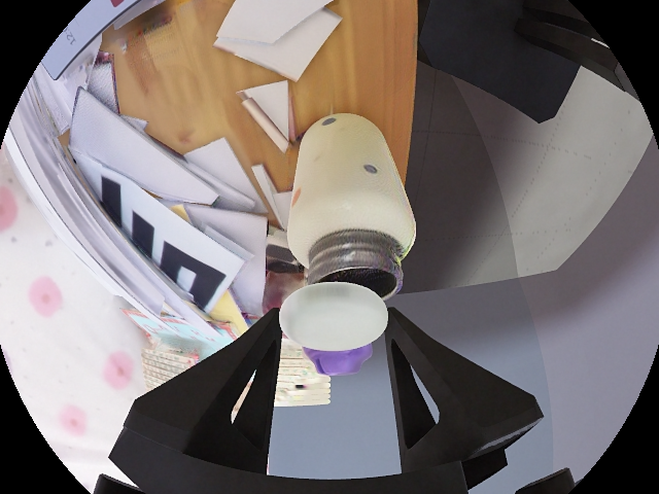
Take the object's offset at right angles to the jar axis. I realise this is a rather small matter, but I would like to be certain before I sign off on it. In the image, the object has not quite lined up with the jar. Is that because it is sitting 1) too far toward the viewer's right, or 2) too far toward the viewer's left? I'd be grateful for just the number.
2
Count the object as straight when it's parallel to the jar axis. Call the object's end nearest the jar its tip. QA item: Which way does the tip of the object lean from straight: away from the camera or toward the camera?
The tip leans 10° away from the camera.
